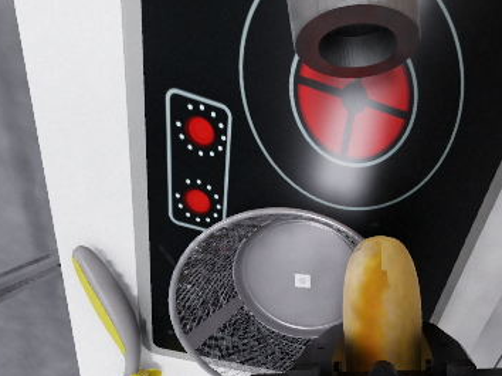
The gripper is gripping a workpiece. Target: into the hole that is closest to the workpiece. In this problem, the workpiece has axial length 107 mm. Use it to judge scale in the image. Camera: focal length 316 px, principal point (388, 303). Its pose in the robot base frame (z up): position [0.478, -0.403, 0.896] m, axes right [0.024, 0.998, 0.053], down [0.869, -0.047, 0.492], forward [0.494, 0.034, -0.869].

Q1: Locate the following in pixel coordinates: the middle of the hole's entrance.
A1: (358, 48)
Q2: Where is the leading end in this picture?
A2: (379, 235)
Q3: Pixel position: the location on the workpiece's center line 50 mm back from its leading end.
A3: (383, 343)
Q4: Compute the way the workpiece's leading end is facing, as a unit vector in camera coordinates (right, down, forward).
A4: [-0.03, -0.98, -0.21]
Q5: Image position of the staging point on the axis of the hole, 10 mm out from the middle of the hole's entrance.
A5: (361, 78)
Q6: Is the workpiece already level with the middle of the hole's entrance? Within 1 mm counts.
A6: no
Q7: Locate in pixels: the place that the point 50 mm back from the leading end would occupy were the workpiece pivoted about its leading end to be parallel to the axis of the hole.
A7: (391, 342)
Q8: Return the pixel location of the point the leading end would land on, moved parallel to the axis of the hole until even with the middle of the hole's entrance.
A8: (360, 59)
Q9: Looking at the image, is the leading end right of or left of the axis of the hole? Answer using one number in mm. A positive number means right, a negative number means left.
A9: +0.2
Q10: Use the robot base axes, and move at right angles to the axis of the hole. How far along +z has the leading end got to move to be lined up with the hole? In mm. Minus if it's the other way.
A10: +7.6
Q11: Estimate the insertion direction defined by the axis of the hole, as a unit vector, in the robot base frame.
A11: [-0.95, -0.07, -0.30]
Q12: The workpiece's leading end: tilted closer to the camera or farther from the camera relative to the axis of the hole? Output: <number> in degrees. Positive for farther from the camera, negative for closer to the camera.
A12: 0
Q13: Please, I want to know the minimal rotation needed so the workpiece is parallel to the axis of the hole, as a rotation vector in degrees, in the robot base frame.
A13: [-1, 0, 4]
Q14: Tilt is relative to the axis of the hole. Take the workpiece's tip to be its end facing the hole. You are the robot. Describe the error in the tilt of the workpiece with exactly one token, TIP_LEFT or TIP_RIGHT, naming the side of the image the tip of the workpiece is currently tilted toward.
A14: TIP_RIGHT
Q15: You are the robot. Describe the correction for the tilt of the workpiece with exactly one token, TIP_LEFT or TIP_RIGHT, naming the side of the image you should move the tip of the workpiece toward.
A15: TIP_LEFT
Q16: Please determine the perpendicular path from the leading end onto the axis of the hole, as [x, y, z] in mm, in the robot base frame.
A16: [-2.3, -0.4, 7.6]
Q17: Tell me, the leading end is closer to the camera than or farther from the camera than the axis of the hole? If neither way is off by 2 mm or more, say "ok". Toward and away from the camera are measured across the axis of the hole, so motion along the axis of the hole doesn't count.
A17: farther
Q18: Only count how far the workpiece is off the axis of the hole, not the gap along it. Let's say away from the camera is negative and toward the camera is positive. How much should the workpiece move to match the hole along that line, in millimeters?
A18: +7.9 mm
